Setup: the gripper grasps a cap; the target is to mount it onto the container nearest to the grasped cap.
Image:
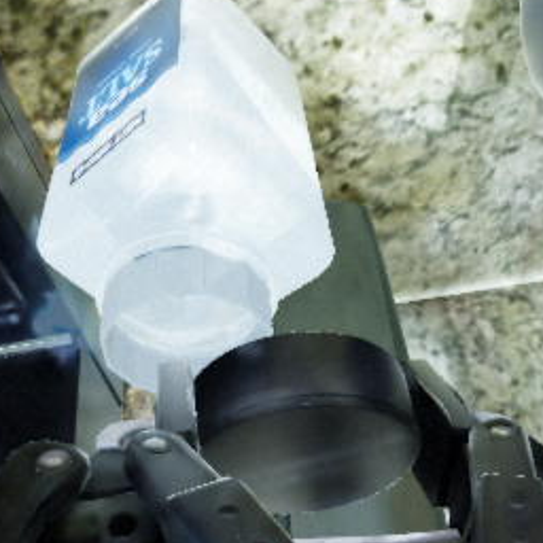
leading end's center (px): (297, 400)
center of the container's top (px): (187, 349)
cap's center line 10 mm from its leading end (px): (301, 435)
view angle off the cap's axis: 57.8°
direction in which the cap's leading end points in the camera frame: [-0.01, -0.79, 0.61]
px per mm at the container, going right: 3.5
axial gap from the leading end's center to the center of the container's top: 25.5 mm
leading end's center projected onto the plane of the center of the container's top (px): (287, 320)

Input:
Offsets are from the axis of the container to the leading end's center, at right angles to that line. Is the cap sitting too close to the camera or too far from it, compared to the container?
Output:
Too close

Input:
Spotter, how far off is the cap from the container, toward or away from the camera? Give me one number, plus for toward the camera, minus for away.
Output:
+9.8 mm

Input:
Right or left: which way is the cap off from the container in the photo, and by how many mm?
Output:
Right, 28.0 mm

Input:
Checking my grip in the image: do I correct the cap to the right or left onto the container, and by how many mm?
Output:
Left, 28.0 mm

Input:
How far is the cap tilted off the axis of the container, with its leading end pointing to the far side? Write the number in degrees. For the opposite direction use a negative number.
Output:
-0.4
